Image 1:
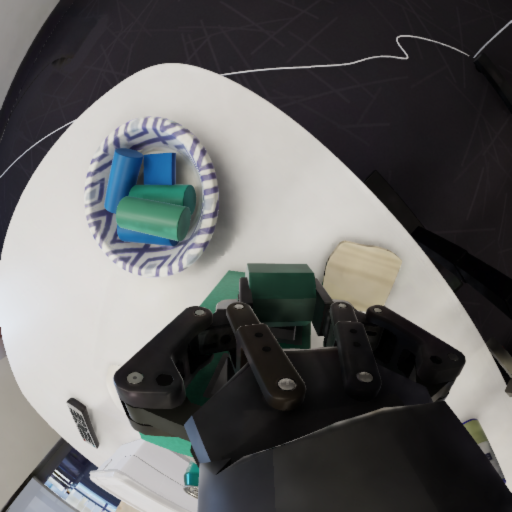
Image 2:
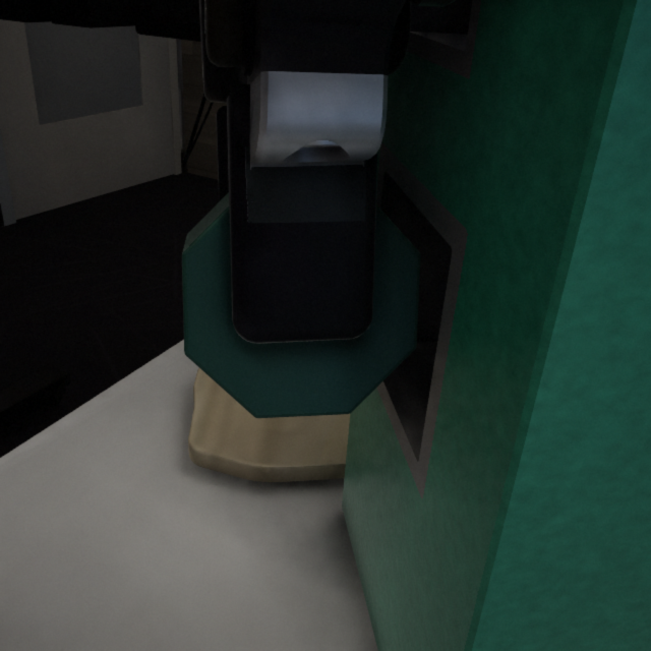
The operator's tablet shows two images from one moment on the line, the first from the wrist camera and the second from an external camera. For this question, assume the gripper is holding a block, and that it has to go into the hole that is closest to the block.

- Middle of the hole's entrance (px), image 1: [266, 319]
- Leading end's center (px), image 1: [275, 320]
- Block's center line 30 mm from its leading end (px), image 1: [279, 280]
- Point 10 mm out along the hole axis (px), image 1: [267, 306]
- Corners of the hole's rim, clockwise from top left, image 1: [243, 301], [297, 309], [294, 340], [228, 329]
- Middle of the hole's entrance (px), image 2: [400, 306]
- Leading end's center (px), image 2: [386, 284]
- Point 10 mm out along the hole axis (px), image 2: [347, 307]
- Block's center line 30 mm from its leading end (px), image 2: [231, 285]
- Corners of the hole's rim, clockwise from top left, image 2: [384, 169], [452, 248], [418, 463], [367, 343]
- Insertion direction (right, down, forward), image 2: [0.99, -0.03, 0.17]
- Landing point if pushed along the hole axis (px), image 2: [392, 284]
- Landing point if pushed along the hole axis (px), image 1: [274, 321]

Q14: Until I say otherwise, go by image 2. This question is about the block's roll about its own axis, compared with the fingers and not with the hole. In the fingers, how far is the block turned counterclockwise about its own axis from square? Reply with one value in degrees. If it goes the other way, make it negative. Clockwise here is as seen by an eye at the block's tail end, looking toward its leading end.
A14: 2

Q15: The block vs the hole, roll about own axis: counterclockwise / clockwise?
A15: Counterclockwise

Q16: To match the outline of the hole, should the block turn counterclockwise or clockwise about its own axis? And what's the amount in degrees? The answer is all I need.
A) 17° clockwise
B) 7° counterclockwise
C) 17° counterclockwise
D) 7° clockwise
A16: A

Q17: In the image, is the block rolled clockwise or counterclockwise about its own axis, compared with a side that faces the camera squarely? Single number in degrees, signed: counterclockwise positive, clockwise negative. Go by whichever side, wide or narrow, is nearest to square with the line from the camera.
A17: -9

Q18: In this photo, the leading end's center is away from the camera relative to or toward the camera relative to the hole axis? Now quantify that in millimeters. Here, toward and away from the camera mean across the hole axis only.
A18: Away, 5 mm

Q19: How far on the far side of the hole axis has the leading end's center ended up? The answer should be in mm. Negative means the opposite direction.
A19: 5

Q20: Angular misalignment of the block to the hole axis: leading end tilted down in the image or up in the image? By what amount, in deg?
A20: 0°

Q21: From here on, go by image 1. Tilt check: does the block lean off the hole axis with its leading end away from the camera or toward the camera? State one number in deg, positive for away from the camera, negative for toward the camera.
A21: 1
